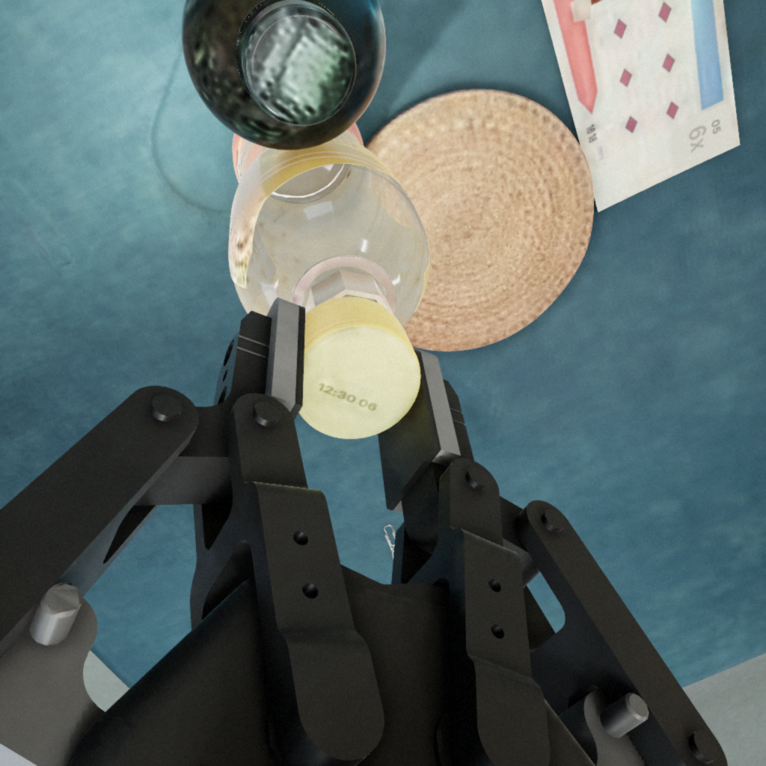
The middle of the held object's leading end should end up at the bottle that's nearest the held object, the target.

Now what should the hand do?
Swing the held object's rear end 2° away from the viewer, pivoting on its leading end. Shift the held object 3 mm to the right and 6 mm away from the viewer. Then push it straight on.
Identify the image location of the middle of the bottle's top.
[352, 330]
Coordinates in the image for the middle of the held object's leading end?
[346, 353]
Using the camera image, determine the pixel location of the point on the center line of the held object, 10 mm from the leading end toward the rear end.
[353, 371]
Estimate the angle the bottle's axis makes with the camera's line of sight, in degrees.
28°
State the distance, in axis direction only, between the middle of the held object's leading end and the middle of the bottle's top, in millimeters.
22 mm
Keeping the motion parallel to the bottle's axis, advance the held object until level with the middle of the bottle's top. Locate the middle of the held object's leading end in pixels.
[335, 314]
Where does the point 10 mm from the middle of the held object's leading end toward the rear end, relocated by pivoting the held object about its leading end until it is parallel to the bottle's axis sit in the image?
[352, 373]
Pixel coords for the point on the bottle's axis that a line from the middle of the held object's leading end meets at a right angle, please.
[364, 370]
